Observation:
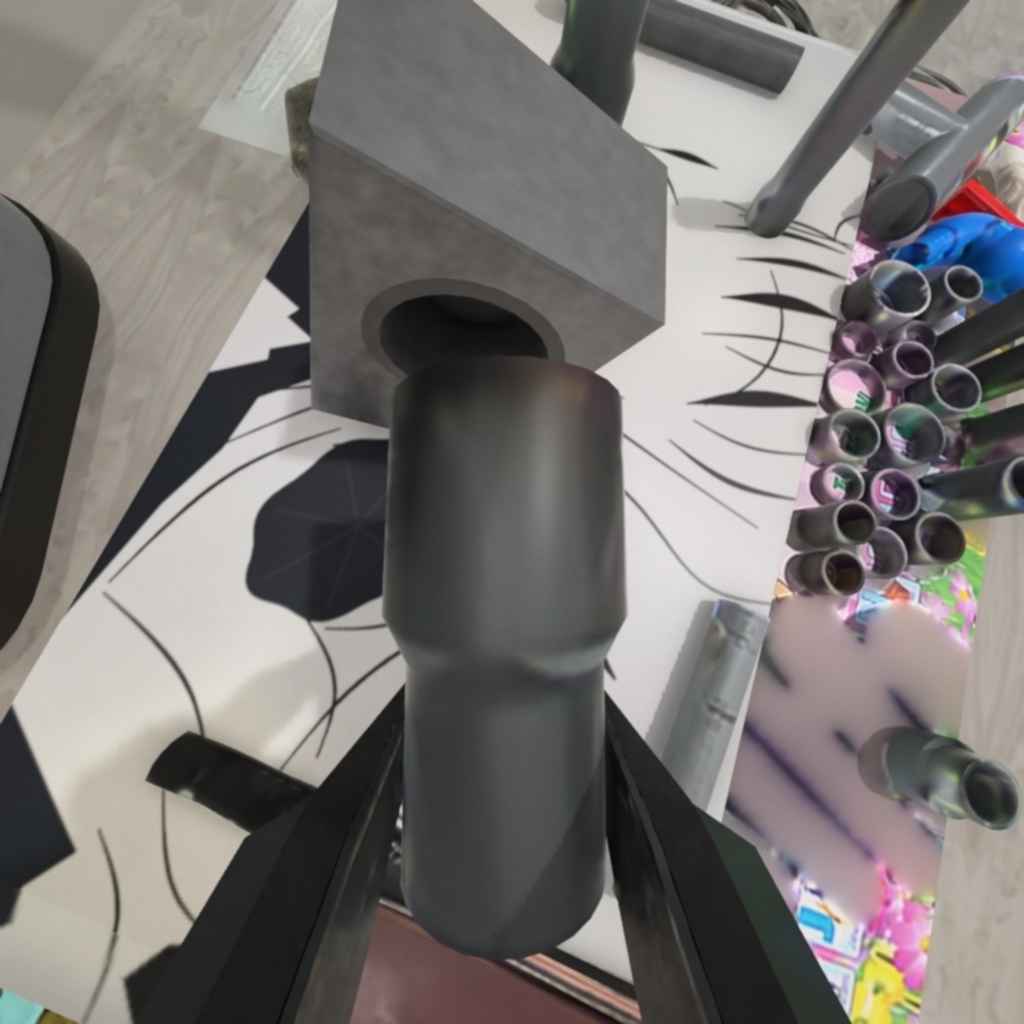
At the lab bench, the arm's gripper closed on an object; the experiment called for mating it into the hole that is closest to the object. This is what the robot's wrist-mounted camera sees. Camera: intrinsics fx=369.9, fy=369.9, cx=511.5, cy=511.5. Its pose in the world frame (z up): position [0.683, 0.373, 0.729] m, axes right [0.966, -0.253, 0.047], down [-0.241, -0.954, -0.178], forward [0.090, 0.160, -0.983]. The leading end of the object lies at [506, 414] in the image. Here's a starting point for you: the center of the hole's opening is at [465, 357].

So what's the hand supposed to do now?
Swing the object's back end 5° left and 3° to the near side, pivoting on its leading end. Move the object 10.8 mm left and 28.9 mm to the far side. Then slide it straight in.
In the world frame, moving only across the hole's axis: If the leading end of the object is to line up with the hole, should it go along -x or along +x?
-x
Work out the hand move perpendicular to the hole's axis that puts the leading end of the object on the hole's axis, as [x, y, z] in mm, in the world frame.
[-12.5, 4.5, -27.8]
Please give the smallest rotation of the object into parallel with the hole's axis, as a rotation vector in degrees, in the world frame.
[-4, 1, -5]
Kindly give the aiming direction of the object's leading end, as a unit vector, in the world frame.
[0.25, 0.97, 0.07]
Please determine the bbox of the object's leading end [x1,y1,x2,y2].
[391, 355, 621, 446]
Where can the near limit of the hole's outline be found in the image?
[467, 296]
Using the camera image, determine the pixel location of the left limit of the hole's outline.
[380, 344]
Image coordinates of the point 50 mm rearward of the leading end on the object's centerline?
[505, 681]
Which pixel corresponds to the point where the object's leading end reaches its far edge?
[496, 445]
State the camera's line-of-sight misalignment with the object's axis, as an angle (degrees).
69°
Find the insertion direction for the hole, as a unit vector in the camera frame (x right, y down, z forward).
[0.09, -0.98, 0.18]
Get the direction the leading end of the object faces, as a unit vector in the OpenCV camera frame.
[0.00, -0.99, 0.11]
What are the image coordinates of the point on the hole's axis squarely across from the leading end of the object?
[453, 454]
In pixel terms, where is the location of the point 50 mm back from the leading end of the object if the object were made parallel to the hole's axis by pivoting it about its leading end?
[480, 686]
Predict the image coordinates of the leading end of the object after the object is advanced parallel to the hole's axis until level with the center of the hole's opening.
[519, 286]
